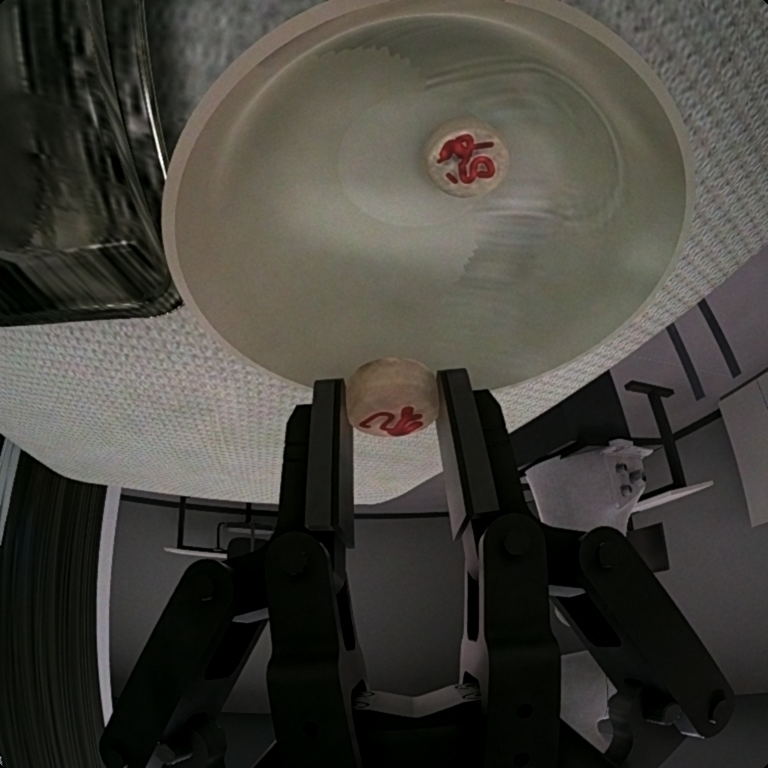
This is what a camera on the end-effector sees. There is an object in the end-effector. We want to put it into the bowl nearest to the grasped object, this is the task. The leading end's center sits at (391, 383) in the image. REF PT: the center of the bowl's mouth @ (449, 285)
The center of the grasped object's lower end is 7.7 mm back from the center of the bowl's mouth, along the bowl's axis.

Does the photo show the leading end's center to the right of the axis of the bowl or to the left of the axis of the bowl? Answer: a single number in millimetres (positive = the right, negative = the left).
-17.2

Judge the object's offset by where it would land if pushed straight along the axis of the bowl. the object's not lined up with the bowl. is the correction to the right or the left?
to the right

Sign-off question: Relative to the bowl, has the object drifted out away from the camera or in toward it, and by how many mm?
Out away from the camera, 27.1 mm

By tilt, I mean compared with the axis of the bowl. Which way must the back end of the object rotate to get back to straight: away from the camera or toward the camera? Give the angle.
Away from the camera, 7°

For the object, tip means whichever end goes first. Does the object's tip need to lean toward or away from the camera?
It needs to lean toward the camera.

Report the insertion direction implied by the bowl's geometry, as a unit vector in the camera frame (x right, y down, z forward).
[-0.06, -0.88, 0.47]

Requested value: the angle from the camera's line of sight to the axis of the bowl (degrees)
48 degrees

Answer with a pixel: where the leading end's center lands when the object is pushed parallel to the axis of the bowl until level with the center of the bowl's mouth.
(389, 359)

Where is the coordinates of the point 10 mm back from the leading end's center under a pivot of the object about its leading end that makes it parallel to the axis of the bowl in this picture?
(393, 417)
